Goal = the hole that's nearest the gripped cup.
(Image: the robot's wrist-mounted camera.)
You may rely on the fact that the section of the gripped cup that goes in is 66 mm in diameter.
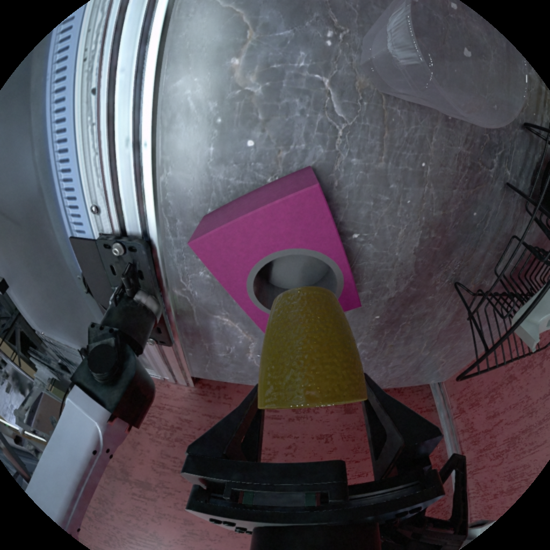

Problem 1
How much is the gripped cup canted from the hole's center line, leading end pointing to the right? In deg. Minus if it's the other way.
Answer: -1

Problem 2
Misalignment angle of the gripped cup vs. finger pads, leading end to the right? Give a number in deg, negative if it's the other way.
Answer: 0

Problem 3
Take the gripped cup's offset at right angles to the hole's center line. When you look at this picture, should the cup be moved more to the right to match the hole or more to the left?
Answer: left

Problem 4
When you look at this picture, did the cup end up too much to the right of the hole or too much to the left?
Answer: right

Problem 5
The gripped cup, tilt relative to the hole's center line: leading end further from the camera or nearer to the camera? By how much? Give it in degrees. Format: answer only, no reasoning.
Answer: nearer, 15°

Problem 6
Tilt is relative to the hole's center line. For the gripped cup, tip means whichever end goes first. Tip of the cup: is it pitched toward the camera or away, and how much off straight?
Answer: Toward, 15°
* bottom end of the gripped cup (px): (304, 302)
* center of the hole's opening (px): (295, 289)
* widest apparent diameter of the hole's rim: 84 px
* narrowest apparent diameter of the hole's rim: 61 px
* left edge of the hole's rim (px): (253, 292)
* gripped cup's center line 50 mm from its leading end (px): (310, 365)
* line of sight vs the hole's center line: 45°
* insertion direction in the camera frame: [0.02, -0.66, 0.75]
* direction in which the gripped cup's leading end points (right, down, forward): [-0.02, -0.82, 0.57]
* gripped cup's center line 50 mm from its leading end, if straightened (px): (309, 358)
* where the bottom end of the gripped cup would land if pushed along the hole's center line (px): (303, 288)
